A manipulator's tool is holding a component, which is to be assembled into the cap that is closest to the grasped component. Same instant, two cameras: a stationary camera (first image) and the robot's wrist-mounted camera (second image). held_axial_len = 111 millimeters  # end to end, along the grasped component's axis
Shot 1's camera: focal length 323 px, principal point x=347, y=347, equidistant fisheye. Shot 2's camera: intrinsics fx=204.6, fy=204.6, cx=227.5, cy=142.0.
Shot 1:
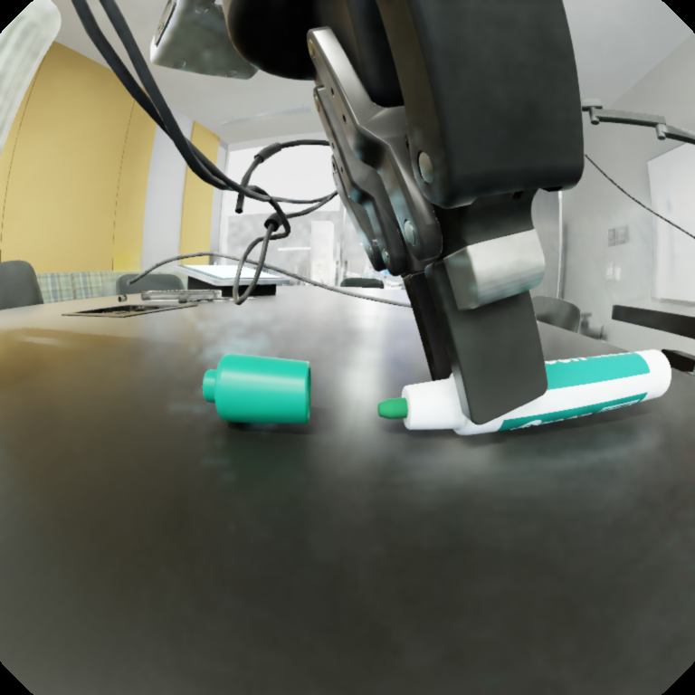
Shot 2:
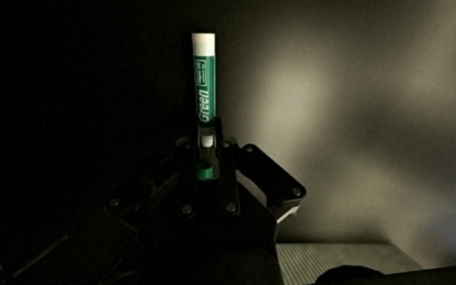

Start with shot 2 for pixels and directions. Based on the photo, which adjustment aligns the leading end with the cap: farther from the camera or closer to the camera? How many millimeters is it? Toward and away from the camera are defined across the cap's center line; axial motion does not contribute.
3.1 mm closer
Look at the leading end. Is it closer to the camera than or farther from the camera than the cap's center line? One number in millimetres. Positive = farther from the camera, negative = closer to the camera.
3.1
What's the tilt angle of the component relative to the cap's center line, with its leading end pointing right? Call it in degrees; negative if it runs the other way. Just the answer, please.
1
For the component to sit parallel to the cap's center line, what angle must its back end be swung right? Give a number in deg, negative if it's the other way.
1
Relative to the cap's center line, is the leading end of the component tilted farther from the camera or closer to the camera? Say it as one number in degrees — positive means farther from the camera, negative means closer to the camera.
5
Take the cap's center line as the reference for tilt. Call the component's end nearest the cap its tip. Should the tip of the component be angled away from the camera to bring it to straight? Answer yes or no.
no
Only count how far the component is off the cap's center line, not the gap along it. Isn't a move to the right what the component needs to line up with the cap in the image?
No
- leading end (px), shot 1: x=378, y=409
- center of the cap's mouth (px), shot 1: x=308, y=392
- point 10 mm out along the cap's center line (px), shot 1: x=348, y=393
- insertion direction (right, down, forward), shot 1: [-1.00, -0.03, -0.04]
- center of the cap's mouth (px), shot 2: x=204, y=165
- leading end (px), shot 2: x=207, y=150
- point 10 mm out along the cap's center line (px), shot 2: x=204, y=157
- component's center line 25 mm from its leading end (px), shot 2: x=206, y=129
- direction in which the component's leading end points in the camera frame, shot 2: [-0.02, 0.88, 0.47]
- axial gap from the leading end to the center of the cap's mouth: 17.4 mm
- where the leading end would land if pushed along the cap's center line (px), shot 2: x=207, y=164
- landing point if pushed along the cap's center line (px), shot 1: x=307, y=408
